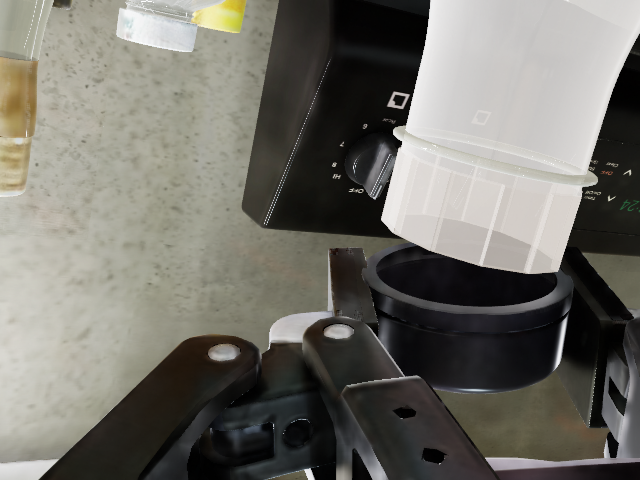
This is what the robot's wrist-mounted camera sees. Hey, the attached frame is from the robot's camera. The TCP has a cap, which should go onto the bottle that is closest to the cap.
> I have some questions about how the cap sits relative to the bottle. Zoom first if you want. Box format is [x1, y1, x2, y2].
[280, 120, 640, 480]
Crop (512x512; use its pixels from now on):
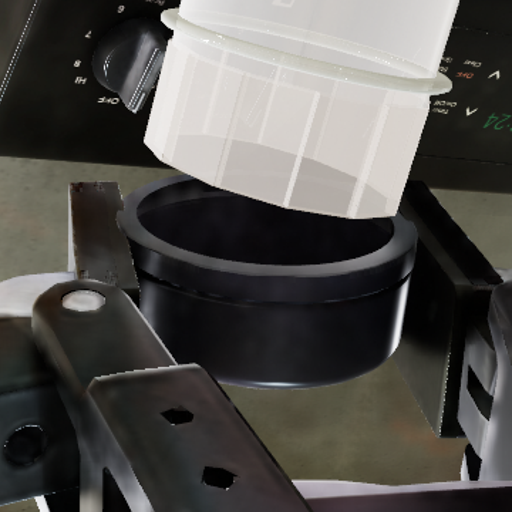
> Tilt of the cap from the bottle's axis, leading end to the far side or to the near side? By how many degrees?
near side, 6°
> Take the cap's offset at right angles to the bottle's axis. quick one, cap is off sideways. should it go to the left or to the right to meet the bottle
to the left
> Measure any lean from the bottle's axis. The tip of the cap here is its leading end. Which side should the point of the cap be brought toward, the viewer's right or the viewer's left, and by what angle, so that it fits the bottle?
The viewer's right, 11°
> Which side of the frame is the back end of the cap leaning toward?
Right
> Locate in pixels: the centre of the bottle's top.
[270, 171]
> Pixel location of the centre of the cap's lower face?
[263, 214]
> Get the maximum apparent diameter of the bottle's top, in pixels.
261 px
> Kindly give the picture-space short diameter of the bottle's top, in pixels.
56 px
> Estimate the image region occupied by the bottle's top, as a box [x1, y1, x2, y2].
[145, 131, 398, 218]
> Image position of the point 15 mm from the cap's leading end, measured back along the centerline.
[257, 312]
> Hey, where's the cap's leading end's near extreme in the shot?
[250, 273]
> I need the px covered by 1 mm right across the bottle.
7.4
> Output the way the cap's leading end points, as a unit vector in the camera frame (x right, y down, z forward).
[0.00, -0.95, -0.32]
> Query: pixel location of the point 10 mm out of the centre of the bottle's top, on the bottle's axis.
[251, 238]
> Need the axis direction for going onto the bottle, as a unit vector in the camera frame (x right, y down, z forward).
[0.21, -0.94, -0.26]
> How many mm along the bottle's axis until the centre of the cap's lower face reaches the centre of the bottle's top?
6.4 mm
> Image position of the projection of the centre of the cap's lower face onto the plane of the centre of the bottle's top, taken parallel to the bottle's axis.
[275, 171]
